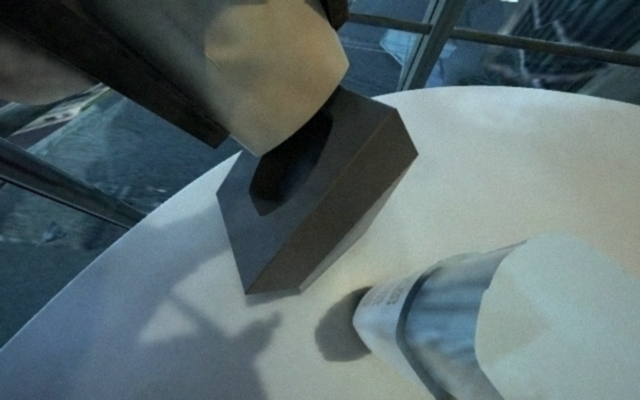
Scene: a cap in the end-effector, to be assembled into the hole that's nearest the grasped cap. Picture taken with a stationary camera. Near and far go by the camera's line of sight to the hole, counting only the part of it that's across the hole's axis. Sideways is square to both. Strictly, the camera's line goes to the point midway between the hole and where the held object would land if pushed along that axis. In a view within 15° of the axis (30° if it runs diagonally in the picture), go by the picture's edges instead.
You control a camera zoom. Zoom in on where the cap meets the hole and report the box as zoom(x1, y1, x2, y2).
zoom(140, 0, 530, 390)
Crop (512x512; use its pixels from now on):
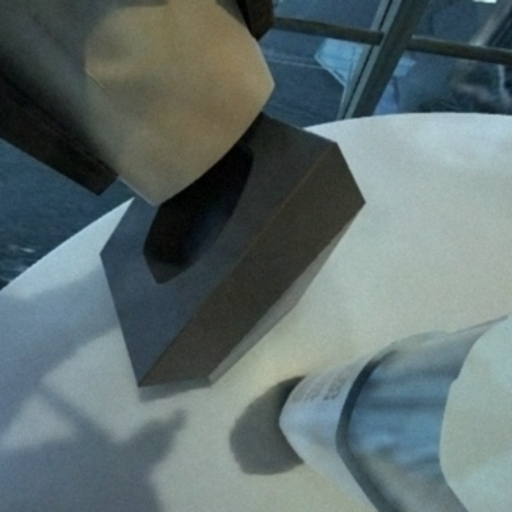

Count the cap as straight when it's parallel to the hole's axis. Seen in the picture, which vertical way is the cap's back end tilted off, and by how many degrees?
Up, 13°

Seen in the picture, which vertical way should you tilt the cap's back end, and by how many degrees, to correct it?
Down, 13°
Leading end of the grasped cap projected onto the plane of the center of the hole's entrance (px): [216, 152]
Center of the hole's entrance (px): [190, 209]
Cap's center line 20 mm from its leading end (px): [147, 65]
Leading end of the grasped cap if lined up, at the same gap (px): [174, 200]
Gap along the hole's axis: 5.9 mm
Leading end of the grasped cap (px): [202, 140]
